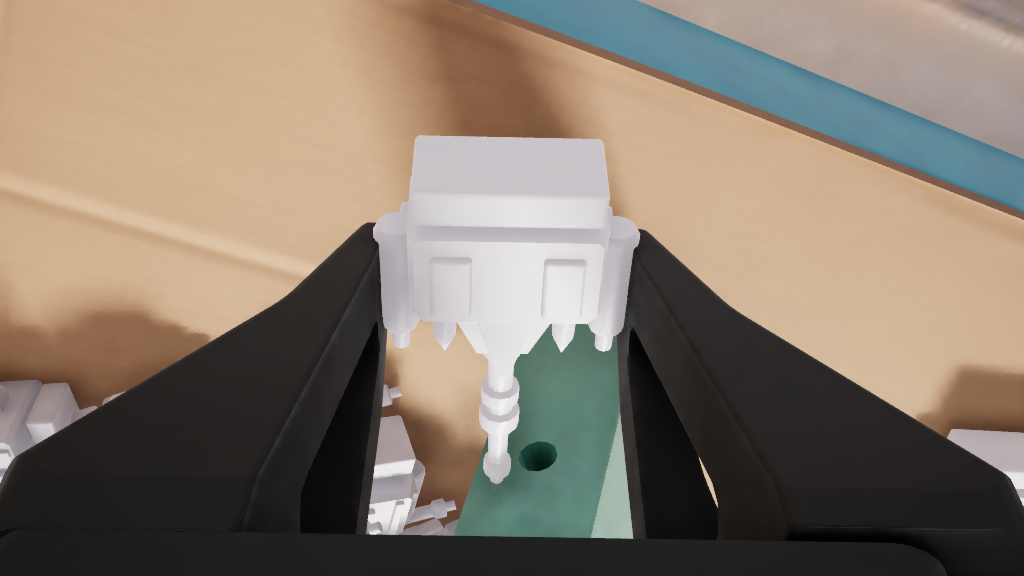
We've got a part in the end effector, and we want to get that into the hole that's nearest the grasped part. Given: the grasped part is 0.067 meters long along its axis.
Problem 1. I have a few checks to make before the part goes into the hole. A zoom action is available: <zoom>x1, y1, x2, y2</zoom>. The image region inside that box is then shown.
<zoom>330, 336, 570, 576</zoom>
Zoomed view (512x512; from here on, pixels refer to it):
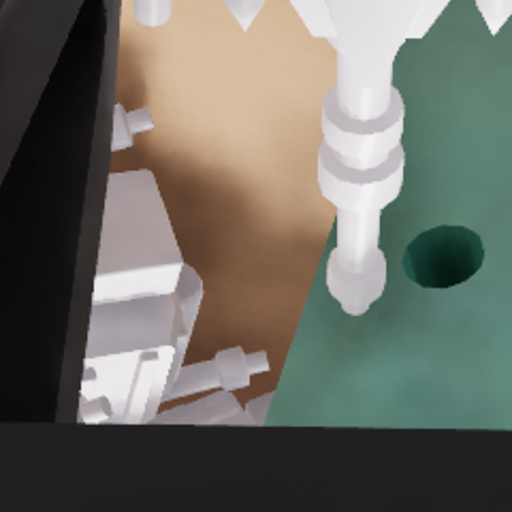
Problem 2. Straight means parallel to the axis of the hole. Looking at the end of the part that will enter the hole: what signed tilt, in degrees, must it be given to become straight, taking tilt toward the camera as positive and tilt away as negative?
6.4°
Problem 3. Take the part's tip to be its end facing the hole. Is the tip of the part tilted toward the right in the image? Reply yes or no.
no
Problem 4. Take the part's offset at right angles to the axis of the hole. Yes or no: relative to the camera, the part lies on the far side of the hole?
No
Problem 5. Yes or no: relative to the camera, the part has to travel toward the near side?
No
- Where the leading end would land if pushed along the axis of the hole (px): [363, 330]
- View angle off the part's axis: 38.0°
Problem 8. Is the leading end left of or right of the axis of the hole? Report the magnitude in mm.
Left, 7.7 mm
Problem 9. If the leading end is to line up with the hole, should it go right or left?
Right
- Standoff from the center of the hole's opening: 3.1 mm
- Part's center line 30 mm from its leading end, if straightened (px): [265, 18]
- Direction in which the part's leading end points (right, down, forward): [-0.03, 0.74, 0.67]
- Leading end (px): [355, 303]
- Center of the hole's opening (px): [443, 256]
